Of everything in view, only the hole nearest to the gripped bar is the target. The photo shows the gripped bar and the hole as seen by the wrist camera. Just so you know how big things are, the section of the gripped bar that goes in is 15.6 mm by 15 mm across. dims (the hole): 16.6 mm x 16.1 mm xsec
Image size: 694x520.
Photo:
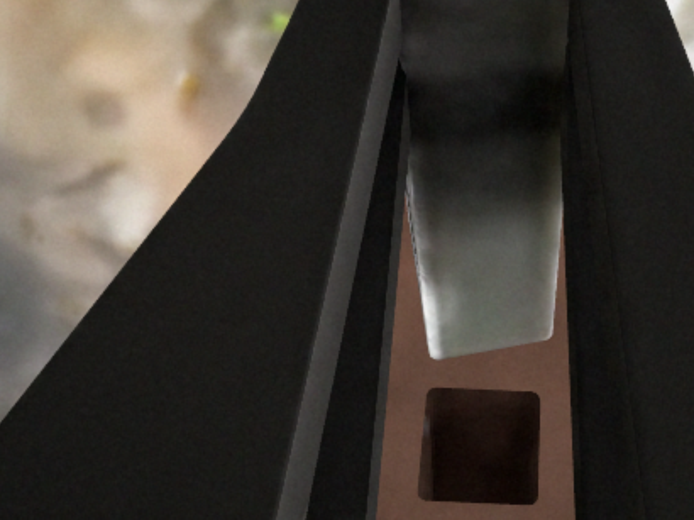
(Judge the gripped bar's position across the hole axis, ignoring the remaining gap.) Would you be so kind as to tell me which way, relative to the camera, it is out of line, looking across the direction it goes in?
Away from the camera

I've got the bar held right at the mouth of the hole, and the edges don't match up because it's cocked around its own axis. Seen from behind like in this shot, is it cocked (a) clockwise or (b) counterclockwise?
b

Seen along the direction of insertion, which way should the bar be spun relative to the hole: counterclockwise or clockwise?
It should be spun clockwise.

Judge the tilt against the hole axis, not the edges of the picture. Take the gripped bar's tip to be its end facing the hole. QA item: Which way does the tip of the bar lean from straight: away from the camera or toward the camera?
The tip leans 9° away from the camera.
